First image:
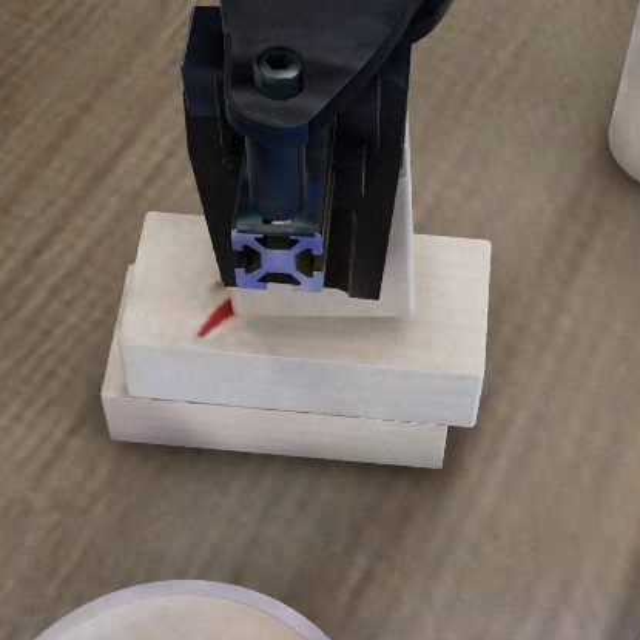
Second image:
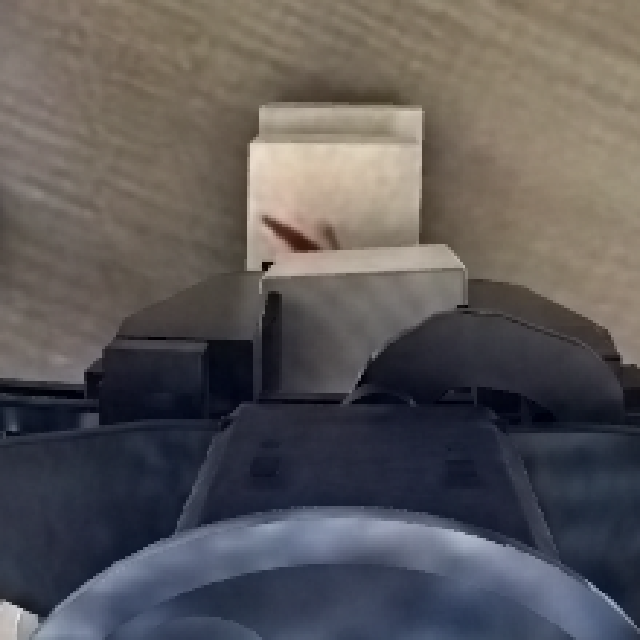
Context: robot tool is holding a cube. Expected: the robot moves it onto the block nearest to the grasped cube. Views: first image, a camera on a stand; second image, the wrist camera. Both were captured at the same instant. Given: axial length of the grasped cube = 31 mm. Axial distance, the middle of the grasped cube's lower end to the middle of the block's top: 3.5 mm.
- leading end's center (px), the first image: (325, 250)
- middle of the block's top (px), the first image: (309, 288)
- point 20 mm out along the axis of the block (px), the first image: (308, 206)
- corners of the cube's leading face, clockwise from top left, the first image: (242, 188), (417, 186), (414, 318), (227, 319)
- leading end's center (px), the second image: (362, 335)
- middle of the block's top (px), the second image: (330, 317)
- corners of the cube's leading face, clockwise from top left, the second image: (274, 247), (448, 244), (449, 420), (278, 423)
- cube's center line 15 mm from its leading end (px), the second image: (361, 353)
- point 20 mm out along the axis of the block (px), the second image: (325, 350)
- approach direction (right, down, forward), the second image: [0.01, -0.05, 1.00]
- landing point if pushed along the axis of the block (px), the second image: (362, 330)
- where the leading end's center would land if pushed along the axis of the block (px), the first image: (325, 264)
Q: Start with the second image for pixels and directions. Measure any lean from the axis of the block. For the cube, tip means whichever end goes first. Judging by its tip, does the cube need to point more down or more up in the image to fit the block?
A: up
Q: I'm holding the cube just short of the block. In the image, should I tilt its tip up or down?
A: Up
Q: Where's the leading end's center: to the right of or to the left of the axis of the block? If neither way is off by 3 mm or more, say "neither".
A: right
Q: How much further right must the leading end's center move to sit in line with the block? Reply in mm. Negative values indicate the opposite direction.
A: -5.4
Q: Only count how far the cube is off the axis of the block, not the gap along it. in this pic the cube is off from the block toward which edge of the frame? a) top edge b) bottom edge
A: b
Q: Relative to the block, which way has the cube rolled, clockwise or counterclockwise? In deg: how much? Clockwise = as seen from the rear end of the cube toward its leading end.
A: 3 degrees counterclockwise
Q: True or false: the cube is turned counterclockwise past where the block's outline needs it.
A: True
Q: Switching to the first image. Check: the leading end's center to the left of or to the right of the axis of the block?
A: right
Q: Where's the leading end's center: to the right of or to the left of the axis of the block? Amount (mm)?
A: 2.7 mm right
